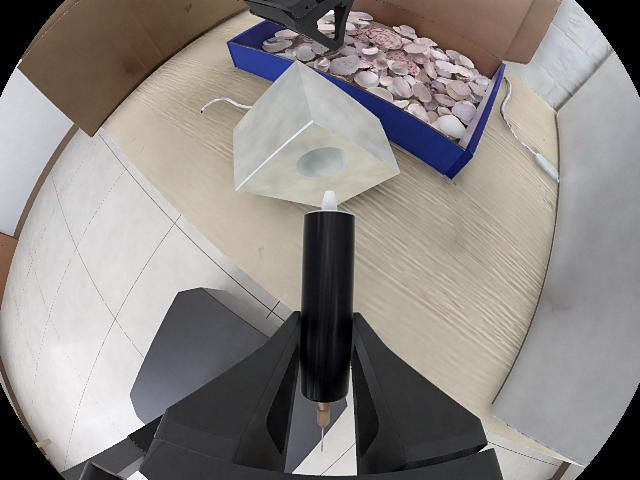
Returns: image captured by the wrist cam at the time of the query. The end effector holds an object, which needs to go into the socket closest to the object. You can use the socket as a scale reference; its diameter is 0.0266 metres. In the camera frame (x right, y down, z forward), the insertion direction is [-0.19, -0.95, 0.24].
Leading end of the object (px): (329, 192)
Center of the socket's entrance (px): (322, 163)
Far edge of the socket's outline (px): (325, 175)
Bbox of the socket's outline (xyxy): [295, 147, 348, 176]
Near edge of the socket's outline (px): (318, 148)
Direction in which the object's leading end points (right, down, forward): [0.02, -1.00, 0.10]
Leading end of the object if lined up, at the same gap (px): (328, 191)
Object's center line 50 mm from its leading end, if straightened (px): (353, 299)
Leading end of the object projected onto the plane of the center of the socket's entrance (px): (323, 163)
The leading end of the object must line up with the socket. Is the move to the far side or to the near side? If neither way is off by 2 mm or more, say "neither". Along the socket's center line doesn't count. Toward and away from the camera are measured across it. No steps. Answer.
neither
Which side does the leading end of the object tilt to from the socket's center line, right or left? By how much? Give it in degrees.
Right, 13.2°
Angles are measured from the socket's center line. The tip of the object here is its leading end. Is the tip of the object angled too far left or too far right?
Too far right
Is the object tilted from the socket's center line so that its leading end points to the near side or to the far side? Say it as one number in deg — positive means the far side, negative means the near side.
-7.3
